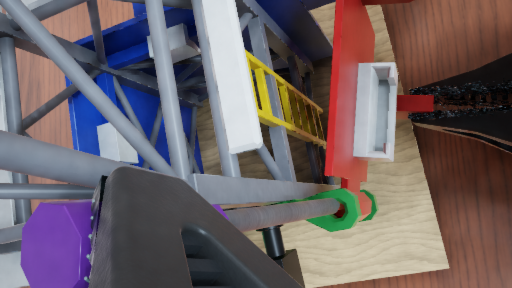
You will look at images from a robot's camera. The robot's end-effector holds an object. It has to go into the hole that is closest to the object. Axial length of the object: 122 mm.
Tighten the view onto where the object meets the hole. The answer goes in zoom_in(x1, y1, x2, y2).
zoom_in(290, 140, 390, 240)
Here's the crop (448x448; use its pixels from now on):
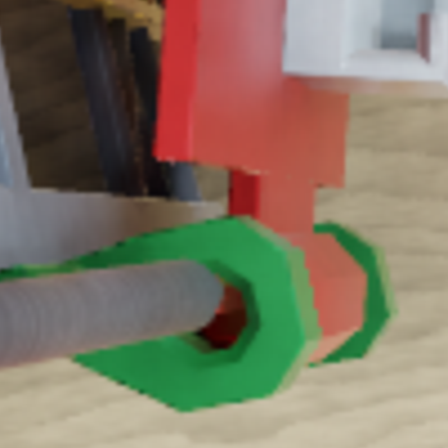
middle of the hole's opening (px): (205, 314)

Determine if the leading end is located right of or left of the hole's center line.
right

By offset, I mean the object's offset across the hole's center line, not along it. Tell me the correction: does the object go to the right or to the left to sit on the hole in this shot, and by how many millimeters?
To the left, 1.3 millimeters

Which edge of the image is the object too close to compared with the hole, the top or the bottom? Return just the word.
top
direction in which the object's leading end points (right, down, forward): [0.52, 0.05, 0.85]
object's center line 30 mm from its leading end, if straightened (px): (131, 300)

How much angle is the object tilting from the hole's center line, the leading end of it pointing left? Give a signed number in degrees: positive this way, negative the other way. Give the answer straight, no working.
-10

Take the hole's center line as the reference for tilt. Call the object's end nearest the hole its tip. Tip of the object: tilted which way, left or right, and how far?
10° to the right
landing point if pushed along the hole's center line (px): (219, 289)

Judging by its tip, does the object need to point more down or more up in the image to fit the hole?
down

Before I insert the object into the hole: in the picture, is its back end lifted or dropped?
Dropped
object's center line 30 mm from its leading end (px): (61, 315)
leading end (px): (212, 290)
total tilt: 10 degrees
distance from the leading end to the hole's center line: 2.5 mm
